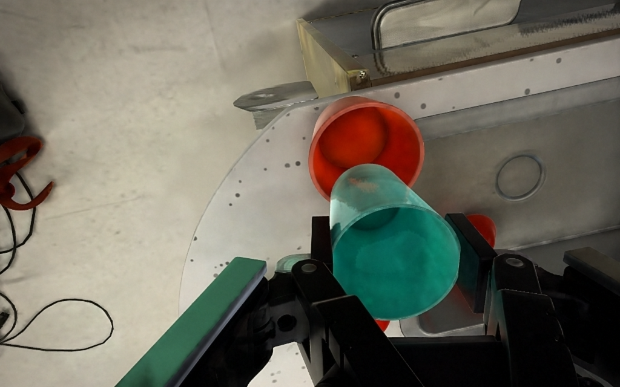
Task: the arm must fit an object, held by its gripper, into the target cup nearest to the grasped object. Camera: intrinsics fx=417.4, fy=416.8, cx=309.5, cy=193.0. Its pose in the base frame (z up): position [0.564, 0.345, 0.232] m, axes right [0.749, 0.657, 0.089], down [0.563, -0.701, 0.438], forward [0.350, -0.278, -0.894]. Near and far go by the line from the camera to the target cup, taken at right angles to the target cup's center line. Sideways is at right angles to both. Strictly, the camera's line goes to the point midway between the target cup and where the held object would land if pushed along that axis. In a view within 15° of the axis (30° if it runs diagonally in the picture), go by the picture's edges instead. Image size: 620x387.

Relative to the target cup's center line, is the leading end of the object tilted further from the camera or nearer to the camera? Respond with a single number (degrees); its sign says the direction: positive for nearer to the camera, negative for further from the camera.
-6

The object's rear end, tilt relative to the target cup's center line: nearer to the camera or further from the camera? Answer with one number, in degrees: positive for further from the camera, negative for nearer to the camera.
-6

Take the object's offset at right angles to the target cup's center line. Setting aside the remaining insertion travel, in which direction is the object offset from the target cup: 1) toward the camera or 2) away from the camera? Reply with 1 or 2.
2

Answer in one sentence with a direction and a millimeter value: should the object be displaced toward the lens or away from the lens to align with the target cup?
It should be displaced 16.3 mm toward the lens.

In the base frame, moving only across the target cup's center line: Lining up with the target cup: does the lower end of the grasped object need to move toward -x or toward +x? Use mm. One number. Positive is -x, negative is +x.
12.2

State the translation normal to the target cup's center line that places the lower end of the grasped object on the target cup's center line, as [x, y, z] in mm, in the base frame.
[-12.2, 13.9, 0.0]

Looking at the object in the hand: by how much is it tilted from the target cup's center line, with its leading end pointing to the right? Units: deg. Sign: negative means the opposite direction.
1

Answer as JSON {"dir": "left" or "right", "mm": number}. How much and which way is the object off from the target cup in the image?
{"dir": "left", "mm": 8.7}

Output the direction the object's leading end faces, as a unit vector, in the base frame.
[0.10, -0.02, -0.99]

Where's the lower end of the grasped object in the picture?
(366, 197)

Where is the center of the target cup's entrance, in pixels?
(367, 160)

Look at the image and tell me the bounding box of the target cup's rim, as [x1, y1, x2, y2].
[313, 106, 420, 208]

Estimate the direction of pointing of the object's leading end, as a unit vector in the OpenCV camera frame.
[-0.03, -0.37, 0.93]

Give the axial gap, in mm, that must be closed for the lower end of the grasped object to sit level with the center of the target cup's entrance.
4.4 mm

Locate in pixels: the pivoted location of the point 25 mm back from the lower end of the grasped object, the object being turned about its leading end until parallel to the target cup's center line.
(378, 222)

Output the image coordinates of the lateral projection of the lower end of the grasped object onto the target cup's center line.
(368, 163)

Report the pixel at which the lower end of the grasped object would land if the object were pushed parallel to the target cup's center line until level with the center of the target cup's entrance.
(364, 193)
